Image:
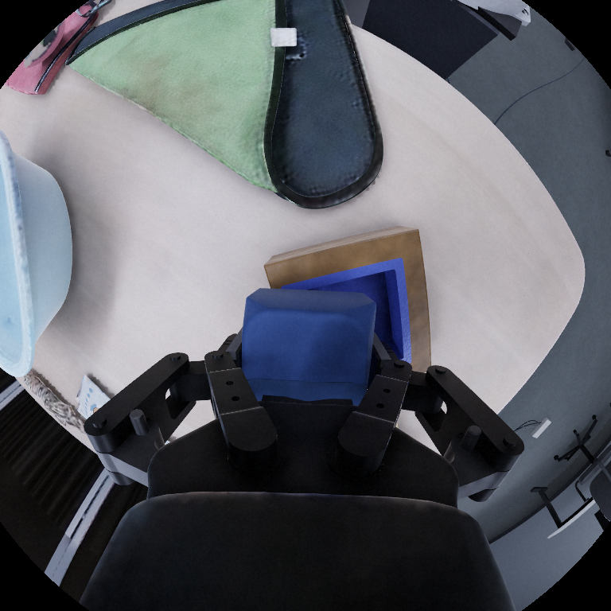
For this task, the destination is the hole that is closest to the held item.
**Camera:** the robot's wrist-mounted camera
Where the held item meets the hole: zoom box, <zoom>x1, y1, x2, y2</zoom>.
<zoom>130, 140, 440, 450</zoom>
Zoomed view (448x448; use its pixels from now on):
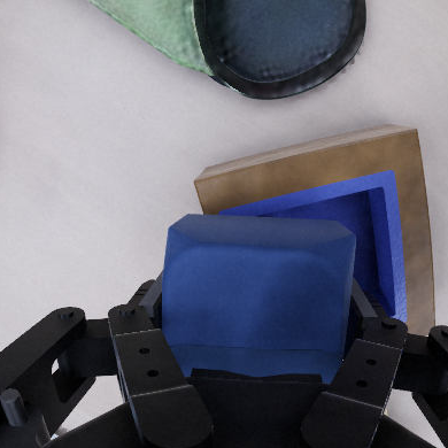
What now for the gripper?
Swing the held item's tail end 2 deg to the left and 8 deg away from the viewer, pivoting on its leading end. Turn it 17 deg anticlockwise, as seen from its tail end. Shift the held item 31 mm to the right. Then guide it straight in.
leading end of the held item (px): (258, 291)
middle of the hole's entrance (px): (324, 273)
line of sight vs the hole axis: 27 deg
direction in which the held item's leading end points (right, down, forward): [0.02, -0.20, 0.98]
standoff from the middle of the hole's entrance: 8 mm
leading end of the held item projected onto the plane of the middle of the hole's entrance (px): (258, 283)
